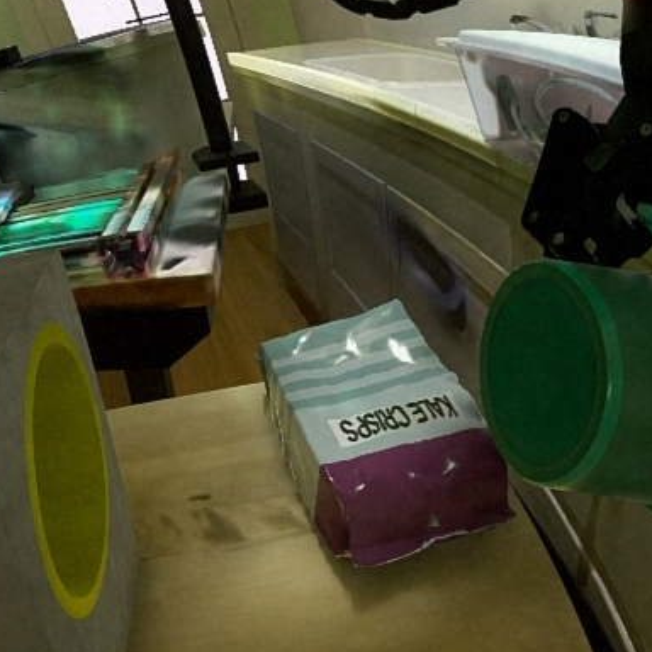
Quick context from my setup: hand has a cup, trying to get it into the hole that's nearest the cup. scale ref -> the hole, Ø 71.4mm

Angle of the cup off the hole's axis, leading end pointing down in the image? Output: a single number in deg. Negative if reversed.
-5
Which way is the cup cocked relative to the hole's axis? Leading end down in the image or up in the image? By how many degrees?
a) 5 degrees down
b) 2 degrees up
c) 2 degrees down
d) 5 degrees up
d
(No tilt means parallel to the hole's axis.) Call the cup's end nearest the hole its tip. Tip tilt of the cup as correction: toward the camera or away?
As correction, the tip should be tilted 15° away from the camera.
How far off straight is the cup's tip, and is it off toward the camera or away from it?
15°, toward the camera
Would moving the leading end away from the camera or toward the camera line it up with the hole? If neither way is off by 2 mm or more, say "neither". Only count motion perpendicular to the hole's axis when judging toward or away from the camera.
toward
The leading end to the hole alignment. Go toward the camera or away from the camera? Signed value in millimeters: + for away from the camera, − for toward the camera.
-13.7
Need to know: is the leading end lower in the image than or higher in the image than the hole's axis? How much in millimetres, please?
higher, 16.8 mm
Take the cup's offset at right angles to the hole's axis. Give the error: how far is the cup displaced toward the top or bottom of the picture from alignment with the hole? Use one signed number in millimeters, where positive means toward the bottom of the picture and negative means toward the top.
-16.8 mm
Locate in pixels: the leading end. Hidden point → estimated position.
[536, 371]
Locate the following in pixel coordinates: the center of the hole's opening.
[76, 470]
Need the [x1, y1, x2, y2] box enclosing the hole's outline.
[33, 342, 105, 600]
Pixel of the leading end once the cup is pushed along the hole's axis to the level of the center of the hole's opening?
[81, 410]
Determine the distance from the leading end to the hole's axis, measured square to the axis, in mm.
21.7 mm
